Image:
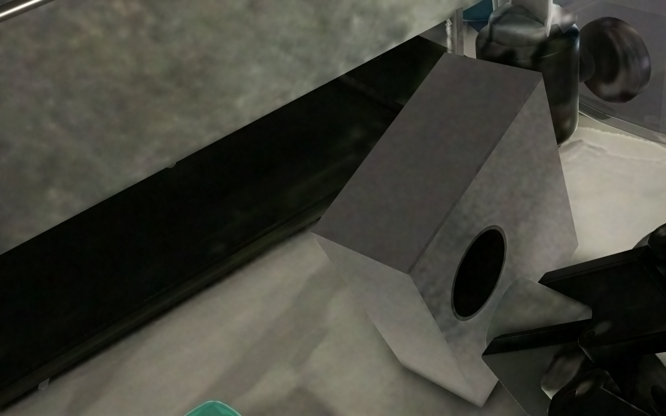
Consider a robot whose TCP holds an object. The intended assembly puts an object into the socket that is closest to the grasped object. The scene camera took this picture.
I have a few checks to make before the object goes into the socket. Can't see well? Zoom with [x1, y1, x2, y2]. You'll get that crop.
[370, 126, 660, 416]
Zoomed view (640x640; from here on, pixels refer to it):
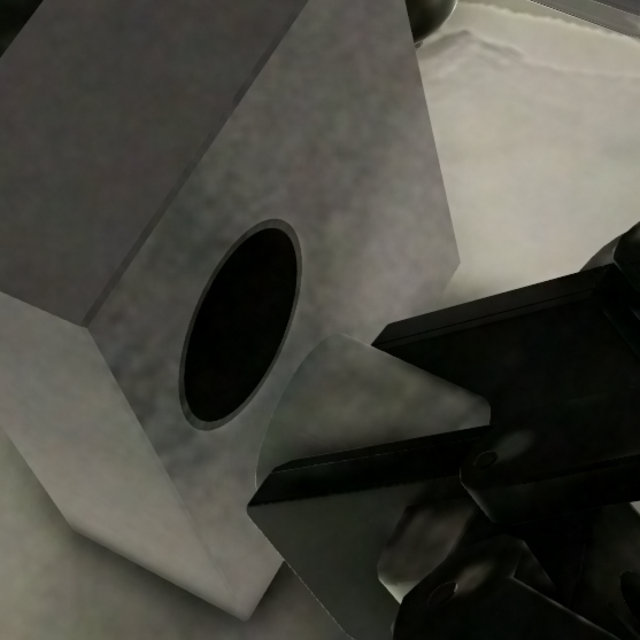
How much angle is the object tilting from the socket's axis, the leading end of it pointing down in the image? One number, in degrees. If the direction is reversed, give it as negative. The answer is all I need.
-2.3
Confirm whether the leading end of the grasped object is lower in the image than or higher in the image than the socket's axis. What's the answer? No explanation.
lower
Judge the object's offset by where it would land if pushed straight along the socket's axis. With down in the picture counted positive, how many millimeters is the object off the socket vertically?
7.2 mm
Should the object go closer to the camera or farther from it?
Closer
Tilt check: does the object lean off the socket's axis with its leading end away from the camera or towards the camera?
towards
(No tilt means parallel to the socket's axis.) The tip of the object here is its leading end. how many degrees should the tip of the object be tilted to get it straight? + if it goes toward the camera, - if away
-3.9°
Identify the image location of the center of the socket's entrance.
(242,325)
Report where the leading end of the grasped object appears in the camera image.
(303,417)
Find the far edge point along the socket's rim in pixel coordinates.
(280,343)
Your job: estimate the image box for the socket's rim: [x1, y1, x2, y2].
[184, 228, 297, 421]
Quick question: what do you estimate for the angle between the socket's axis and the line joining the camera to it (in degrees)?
65.5
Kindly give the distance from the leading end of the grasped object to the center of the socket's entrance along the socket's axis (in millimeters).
5.2
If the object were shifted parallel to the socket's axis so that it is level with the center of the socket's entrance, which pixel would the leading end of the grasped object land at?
(266,400)
